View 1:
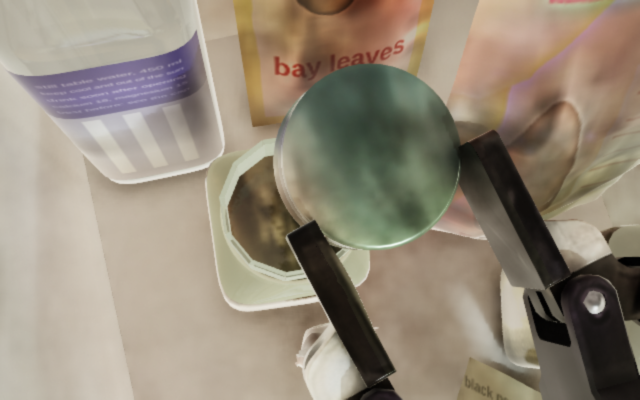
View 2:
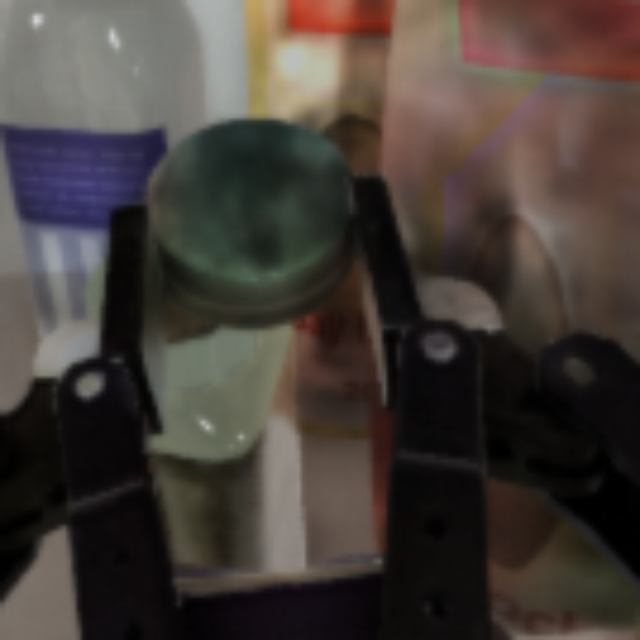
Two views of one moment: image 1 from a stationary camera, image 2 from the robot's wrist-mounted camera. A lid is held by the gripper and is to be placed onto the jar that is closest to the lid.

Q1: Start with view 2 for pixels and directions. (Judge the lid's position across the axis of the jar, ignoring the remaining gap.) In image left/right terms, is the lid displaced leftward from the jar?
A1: No
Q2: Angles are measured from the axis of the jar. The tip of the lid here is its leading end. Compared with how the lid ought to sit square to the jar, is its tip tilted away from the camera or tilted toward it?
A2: Away from the camera
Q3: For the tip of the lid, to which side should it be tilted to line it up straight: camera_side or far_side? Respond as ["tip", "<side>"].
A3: ["tip", "camera_side"]
